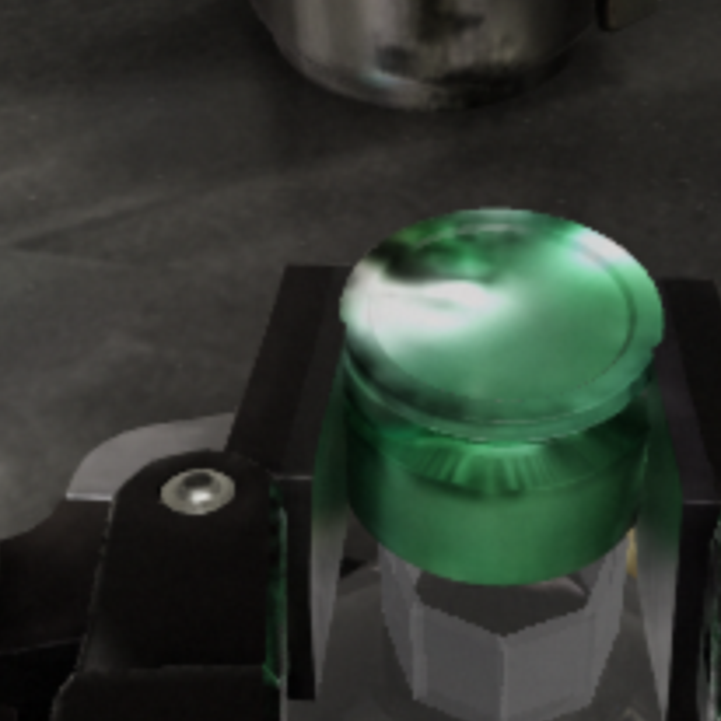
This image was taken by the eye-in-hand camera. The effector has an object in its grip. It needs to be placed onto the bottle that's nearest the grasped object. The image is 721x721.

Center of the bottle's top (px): [502, 535]
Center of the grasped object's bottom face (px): [493, 460]
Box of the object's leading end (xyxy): [338, 353, 650, 588]
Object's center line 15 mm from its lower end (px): [496, 345]
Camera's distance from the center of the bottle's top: 15.1 cm
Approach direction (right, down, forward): [0.04, 0.78, 0.63]
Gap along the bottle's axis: 10 mm
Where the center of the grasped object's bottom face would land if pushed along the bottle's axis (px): [492, 518]

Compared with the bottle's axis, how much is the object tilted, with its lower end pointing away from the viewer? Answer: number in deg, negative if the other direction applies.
-6

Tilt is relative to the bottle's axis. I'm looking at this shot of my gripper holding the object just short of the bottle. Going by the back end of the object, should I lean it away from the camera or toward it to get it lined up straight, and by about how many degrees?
Toward the camera, 6°

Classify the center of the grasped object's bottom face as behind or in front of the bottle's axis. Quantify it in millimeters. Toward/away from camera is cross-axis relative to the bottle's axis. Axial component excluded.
Behind, 2 mm
